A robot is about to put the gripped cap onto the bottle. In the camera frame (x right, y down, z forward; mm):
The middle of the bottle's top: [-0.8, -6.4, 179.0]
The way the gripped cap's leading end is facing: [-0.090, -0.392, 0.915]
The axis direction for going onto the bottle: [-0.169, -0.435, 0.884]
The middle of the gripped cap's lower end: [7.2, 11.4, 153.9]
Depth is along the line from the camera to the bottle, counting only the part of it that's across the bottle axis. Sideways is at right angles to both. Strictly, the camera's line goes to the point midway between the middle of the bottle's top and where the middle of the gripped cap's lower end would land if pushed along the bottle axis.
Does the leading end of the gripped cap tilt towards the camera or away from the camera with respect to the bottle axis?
away

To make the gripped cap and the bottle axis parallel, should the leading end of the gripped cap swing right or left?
left

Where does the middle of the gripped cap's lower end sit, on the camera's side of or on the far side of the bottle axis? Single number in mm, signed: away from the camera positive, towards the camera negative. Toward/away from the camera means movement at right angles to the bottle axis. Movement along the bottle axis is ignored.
+5.6
